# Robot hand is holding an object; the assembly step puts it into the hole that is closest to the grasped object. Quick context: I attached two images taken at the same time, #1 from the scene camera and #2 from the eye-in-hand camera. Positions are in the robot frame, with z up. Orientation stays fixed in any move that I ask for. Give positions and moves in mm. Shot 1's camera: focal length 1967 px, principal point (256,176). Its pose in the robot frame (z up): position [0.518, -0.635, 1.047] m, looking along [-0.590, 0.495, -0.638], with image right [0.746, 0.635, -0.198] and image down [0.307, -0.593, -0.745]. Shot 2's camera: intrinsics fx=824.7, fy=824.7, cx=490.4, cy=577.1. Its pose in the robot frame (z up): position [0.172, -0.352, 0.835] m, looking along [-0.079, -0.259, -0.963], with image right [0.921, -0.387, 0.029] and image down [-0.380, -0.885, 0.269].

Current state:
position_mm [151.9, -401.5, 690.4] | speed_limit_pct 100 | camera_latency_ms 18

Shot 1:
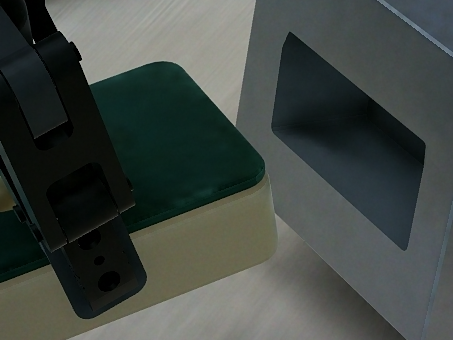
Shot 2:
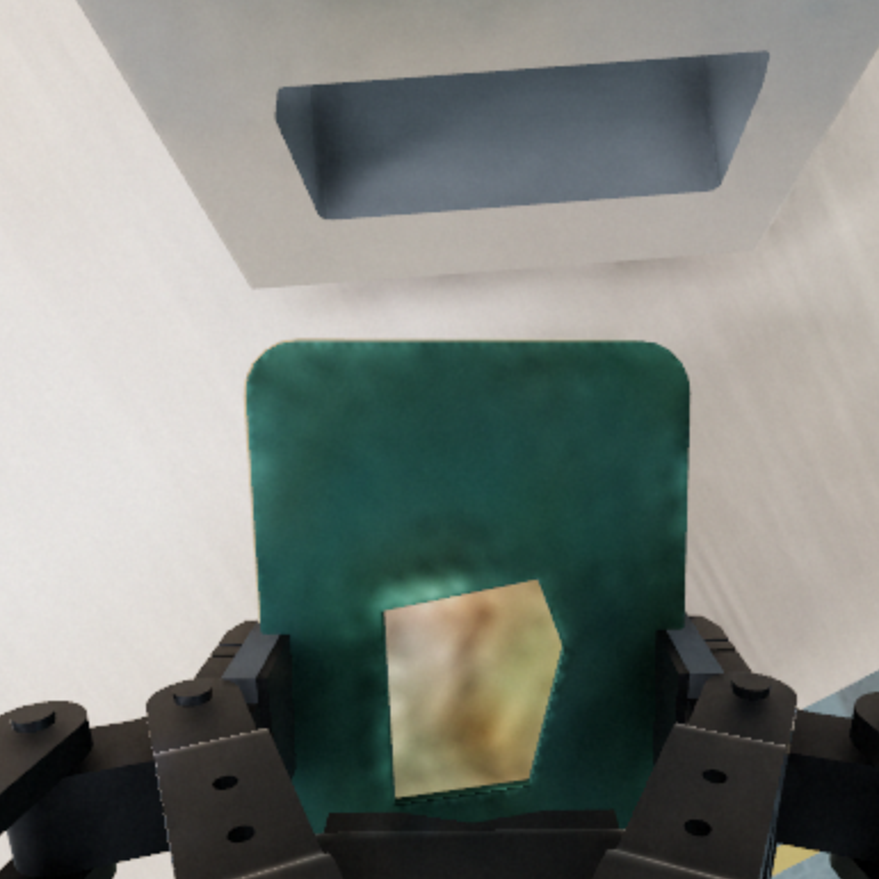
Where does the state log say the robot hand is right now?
[151.9, -401.5, 690.4]
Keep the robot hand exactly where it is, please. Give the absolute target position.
[151.9, -401.5, 690.4]
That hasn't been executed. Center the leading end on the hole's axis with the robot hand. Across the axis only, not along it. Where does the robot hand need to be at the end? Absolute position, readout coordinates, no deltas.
[163.6, -403.1, 695.6]
